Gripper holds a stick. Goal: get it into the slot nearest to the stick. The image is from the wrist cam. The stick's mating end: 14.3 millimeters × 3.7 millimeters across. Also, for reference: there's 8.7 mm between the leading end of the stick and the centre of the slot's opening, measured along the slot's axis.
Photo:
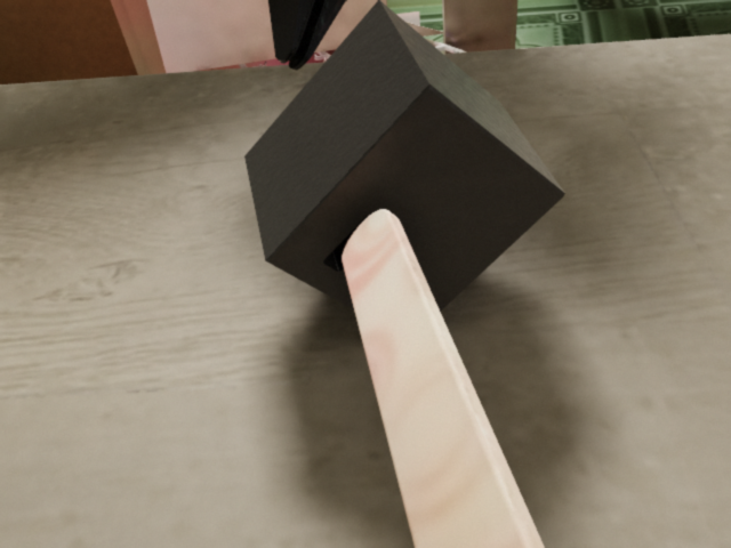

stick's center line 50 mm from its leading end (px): (408, 354)
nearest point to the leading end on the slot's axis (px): (361, 267)
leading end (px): (366, 228)
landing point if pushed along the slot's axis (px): (357, 205)

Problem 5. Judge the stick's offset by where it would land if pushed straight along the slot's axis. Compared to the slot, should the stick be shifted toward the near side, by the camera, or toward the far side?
Toward the far side, 10 mm.

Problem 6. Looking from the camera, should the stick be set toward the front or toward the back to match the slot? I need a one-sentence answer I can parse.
It should be set toward the back.
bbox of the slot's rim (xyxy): [321, 213, 385, 272]
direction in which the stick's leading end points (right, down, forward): [-0.13, -0.44, 0.89]

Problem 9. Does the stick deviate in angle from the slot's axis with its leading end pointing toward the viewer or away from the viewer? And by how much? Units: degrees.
away, 14°

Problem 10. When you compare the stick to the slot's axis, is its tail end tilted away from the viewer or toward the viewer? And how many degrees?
toward, 14°

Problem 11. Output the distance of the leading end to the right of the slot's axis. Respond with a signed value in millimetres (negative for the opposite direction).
4

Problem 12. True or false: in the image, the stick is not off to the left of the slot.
True
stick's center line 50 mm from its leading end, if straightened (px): (431, 406)
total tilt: 14°
